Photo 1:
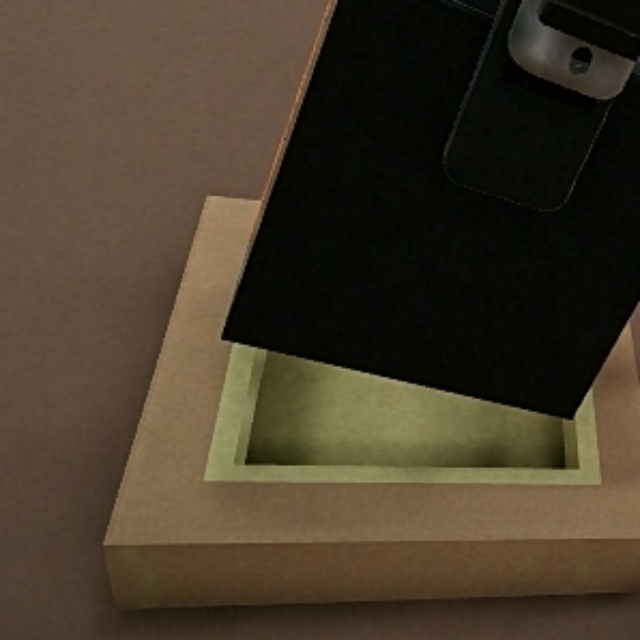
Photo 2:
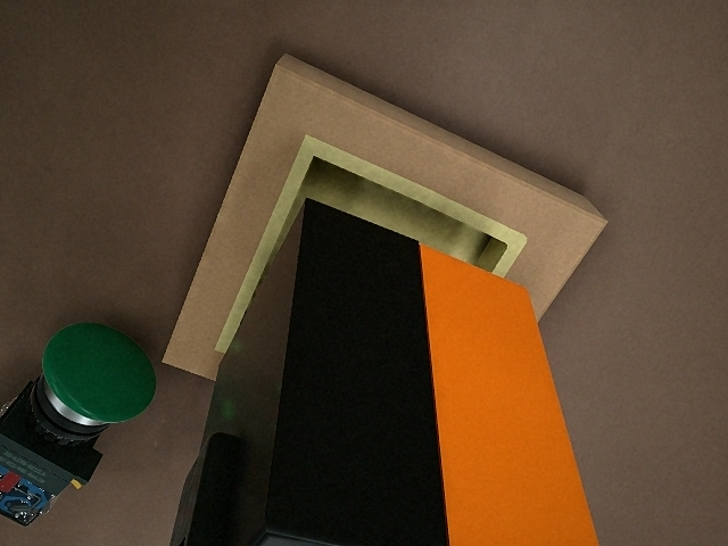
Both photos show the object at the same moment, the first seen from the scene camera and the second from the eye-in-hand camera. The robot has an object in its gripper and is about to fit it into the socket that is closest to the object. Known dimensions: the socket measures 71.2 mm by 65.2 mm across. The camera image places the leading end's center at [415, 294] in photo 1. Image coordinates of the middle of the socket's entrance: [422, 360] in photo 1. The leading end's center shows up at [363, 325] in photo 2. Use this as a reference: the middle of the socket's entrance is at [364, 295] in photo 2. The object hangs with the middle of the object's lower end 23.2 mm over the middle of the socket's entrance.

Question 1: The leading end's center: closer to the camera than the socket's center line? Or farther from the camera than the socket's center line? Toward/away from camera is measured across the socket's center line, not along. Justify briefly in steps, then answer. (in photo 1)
Photo 1: leading end at [415, 294], socket at [422, 360]
Photo 2: leading end at [363, 325], socket at [364, 295]
Let g be the gap along the axis, d the offset away from photo 1's camera, and s the offset to the right in photo 1
s ≈ -2.9 mm
In photo 1 it looks 14.7 mm out along the axis: 0.7 g + 0.72 d + 0.01 s = 14.7
In photo 2 it looks -0.5 mm across the axis (right is positive): 0.89 d - 0.46 s = -0.5
Solving: g = 23.2 mm, d = -2.1 mm
Answer: closer
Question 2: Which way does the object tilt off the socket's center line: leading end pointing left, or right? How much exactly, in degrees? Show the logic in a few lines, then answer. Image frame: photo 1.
Leading end at [415, 294]
20 mm back along its center line: [447, 223]
If it were straight, that would be at [422, 225]
The difference has a component of 24.3 px right
At about 4.98 px/mm, that's 24.3 / 4.98 = 4.9 mm
Its rear end leans asin(4.9 / 20) = 14° that way, so its leading end points left
Answer: 14 degrees left
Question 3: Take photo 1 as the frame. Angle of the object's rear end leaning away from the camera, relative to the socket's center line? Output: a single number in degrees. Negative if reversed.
7
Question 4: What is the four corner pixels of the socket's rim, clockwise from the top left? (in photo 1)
[274, 258], [563, 283], [580, 469], [231, 464]
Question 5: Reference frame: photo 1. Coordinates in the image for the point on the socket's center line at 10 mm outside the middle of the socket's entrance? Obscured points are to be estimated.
[425, 330]
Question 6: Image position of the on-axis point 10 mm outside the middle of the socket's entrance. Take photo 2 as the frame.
[364, 311]
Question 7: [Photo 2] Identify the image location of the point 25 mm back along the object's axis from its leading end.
[362, 398]
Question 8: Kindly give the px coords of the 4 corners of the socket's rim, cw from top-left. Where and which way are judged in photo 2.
[314, 154], [510, 242], [405, 409], [230, 344]
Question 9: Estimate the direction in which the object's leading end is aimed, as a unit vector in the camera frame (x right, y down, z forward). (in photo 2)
[0.00, -0.68, 0.73]
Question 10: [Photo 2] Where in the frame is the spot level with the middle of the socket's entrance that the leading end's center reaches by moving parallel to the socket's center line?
[363, 286]
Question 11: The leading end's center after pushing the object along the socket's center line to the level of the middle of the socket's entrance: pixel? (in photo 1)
[409, 365]
